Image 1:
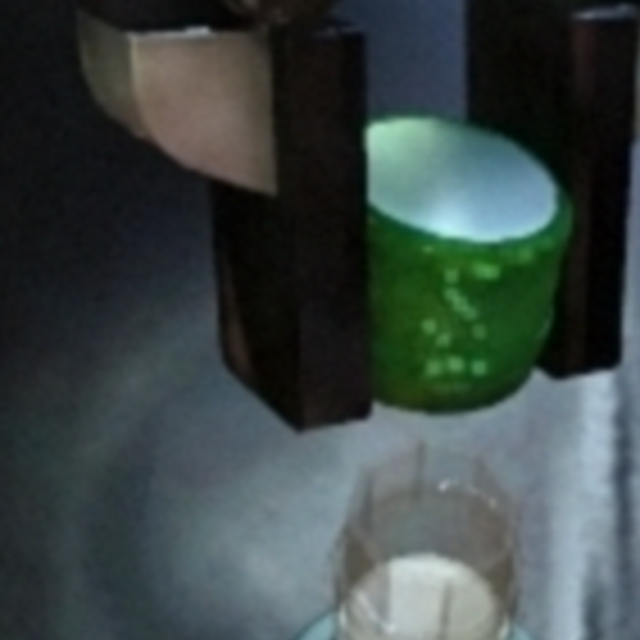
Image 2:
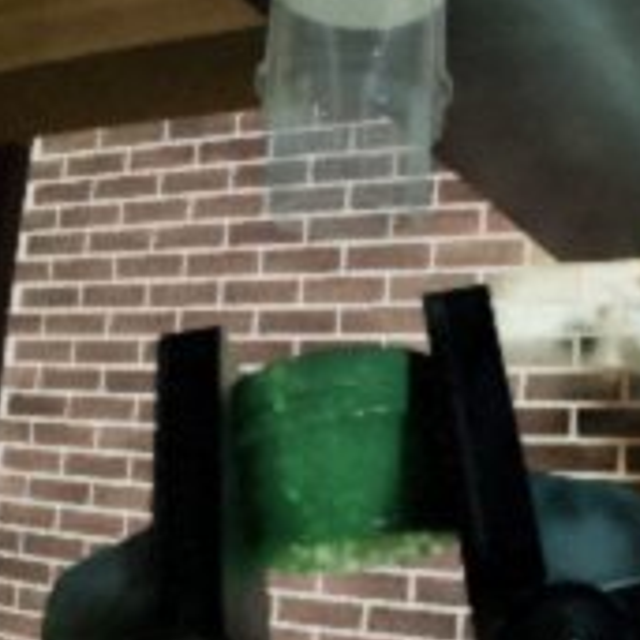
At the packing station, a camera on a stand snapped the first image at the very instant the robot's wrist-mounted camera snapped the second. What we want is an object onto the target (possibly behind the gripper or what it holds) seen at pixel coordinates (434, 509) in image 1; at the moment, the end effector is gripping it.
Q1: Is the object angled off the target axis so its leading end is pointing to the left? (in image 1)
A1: Yes
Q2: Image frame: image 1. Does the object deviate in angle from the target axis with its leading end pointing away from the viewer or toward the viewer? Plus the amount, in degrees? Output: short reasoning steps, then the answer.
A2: Leading end at (418, 336)
10 mm back along its center line: (435, 259)
If it were straight, that would be at (422, 275)
The difference has a component of 19.6 px away from the viewer
At about 7.72 px/mm, that's 19.6 / 7.72 = 2.5 mm
Its back end leans asin(2.5 / 10) = 14° that way, so its leading end points toward the viewer
Answer: Toward, 14°
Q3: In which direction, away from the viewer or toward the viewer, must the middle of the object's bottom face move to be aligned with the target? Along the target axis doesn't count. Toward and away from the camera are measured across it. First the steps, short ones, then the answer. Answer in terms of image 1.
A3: Image 1: leading end at (418, 336), target at (434, 509)
Image 2: leading end at (334, 385), target at (345, 219)
Let g be the gap along the axis, d the offset away from image 1's camera, and s the offset to the right in image 1
s ≈ -3.2 mm
In image 1 it looks 17.9 mm out along the axis: 0.51 g + 0.86 d + 0.02 s = 17.9
In image 2 it looks 18.8 mm out along the axis: 0.96 g - 0.25 d + 0.1 s = 18.8
Solving: g = 22.0 mm, d = 7.9 mm
Answer: Toward
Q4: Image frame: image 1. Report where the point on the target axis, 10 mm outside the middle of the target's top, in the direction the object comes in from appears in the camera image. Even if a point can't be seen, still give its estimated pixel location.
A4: (439, 462)
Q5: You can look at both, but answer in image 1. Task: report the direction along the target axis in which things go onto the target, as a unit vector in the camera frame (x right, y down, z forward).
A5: [-0.16, 0.52, 0.84]
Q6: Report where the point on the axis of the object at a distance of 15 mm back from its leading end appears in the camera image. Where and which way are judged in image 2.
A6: (353, 513)
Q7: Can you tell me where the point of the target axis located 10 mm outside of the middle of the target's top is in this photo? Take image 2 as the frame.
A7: (340, 298)
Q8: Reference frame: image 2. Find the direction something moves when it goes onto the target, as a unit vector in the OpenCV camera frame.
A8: [0.06, -0.97, 0.22]
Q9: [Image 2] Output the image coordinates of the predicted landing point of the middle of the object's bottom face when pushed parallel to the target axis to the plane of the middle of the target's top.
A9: (345, 200)
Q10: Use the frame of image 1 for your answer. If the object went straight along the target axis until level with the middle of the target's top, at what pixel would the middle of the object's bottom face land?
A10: (411, 449)
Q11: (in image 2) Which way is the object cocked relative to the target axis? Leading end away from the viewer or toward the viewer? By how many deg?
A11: Away, 12°
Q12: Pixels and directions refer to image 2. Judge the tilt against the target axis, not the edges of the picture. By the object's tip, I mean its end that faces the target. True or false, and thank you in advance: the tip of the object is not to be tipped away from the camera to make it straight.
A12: True
